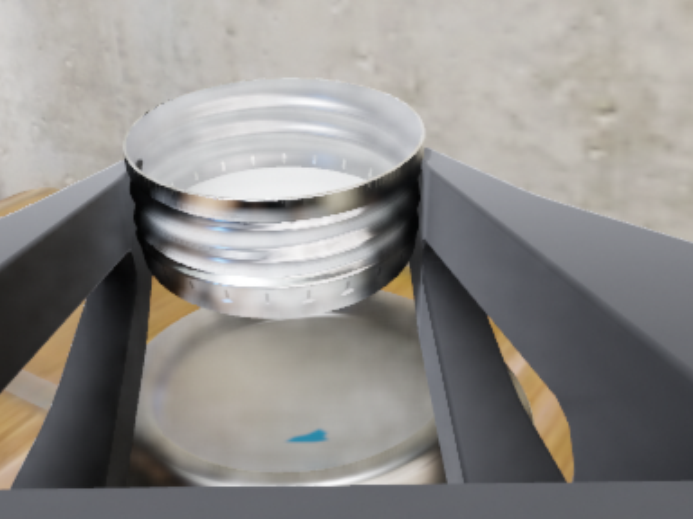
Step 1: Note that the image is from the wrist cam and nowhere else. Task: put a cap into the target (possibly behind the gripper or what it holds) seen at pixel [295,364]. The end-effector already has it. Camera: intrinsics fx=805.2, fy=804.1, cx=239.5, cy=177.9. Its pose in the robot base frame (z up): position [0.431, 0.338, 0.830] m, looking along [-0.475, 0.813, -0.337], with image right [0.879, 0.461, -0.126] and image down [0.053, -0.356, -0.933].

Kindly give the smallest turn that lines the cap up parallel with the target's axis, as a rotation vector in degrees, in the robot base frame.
[-5, -6, 0]

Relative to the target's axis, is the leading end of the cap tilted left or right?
left

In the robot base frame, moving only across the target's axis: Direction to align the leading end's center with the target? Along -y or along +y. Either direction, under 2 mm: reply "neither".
neither

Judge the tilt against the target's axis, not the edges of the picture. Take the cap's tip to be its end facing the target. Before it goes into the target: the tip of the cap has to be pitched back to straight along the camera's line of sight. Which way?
Toward the lens

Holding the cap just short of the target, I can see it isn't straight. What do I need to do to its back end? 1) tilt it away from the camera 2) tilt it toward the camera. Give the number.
1

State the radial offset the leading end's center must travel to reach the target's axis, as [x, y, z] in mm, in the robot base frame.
[0.5, -0.2, 0.0]

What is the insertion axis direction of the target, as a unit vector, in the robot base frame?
[0.00, 0.00, -1.00]
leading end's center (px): (278, 241)
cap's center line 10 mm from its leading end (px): (274, 177)
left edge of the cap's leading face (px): (144, 250)
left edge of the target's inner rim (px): (144, 381)
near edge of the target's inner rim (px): (308, 467)
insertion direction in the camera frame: [0.13, 0.93, 0.34]
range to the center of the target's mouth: 12.1 cm
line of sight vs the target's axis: 57°
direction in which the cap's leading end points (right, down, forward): [0.07, 0.89, 0.45]
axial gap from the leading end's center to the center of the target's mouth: 20 mm
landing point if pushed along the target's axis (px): (292, 362)
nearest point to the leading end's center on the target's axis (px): (280, 242)
